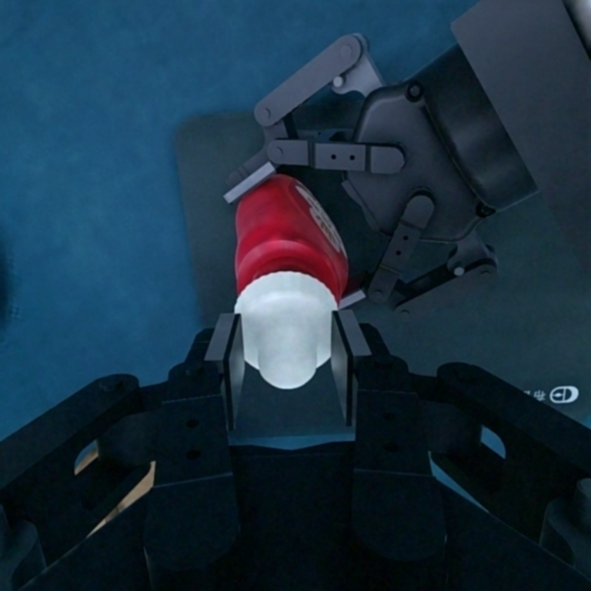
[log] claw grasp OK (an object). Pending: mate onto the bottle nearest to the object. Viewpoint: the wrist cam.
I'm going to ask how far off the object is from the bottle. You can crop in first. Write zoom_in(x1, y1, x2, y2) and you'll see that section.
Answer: zoom_in(210, 240, 380, 410)
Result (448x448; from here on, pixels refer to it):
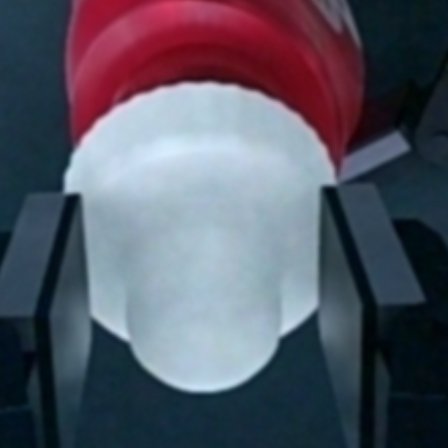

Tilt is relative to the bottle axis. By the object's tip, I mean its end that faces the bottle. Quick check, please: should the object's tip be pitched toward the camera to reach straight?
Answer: No

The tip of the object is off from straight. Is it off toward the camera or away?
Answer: toward

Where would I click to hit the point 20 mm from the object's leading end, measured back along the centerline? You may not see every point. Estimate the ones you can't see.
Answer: (203, 289)

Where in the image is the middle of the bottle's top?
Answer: (199, 161)

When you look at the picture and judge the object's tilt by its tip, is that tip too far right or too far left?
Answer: The tip is too far left.

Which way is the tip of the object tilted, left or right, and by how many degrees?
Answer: Left, 5.2 degrees

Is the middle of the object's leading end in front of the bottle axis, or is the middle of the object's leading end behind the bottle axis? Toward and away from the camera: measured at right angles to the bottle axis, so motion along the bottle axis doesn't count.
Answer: Behind

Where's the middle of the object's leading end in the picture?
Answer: (200, 198)

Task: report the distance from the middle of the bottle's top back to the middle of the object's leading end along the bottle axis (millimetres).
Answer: 8.3

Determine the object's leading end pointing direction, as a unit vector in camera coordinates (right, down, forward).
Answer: [-0.03, -0.55, 0.83]

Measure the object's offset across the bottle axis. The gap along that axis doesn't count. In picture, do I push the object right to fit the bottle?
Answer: No

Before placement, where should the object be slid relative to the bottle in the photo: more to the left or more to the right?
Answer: It should be slid more to the left.

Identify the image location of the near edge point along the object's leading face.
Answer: (219, 81)

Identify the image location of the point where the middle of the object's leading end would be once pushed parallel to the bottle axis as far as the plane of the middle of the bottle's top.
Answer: (203, 177)
